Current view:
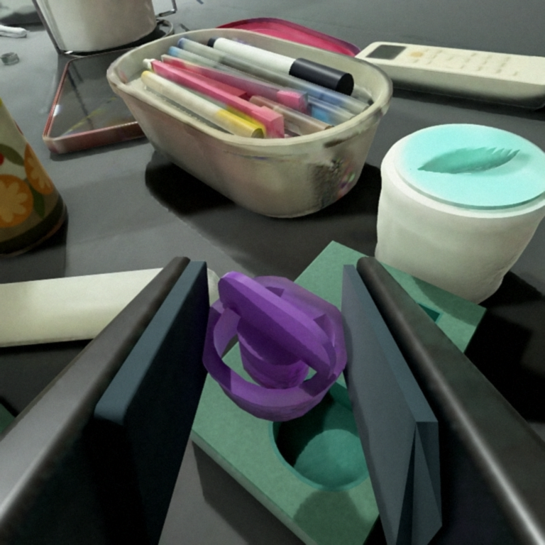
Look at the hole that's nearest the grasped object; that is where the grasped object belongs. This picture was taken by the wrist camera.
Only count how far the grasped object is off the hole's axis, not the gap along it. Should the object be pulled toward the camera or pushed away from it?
pulled
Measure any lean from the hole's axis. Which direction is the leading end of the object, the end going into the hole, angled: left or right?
left
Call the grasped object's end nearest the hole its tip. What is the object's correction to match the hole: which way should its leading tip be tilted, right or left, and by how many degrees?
Right, 4 degrees
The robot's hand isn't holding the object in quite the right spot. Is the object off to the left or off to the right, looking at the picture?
It's off to the left.
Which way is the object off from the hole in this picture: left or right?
left
